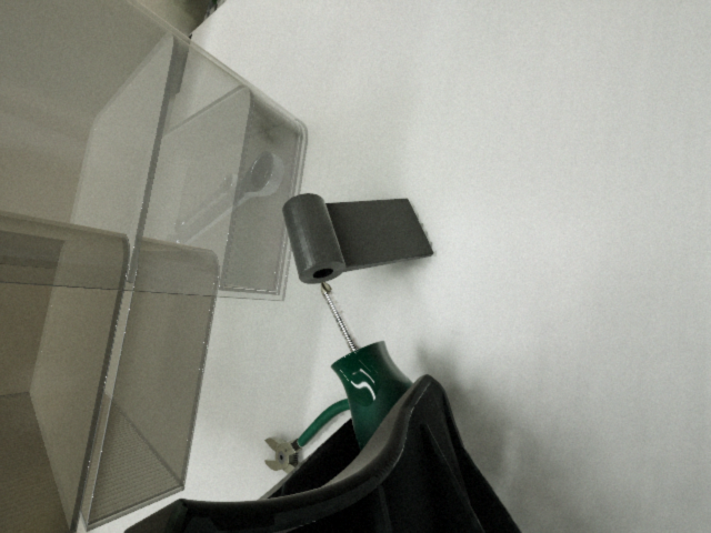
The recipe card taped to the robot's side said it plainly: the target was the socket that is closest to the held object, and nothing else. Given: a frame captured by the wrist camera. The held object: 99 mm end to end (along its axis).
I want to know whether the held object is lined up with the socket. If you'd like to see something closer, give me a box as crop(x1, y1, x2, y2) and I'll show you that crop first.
crop(270, 250, 390, 370)
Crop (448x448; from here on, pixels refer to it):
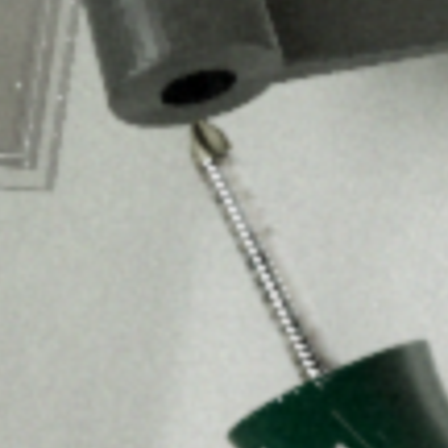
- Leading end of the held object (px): (196, 121)
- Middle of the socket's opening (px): (198, 87)
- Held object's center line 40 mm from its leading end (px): (323, 382)
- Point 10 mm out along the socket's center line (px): (217, 153)
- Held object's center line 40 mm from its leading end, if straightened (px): (275, 401)

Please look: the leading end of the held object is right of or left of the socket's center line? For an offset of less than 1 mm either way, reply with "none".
Left

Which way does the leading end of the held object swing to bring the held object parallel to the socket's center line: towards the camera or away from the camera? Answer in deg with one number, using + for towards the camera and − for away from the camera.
-2

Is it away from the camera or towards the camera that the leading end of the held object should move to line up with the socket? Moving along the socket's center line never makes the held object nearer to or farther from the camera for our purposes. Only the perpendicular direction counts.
Towards

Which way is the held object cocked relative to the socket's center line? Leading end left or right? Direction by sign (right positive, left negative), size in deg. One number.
-9
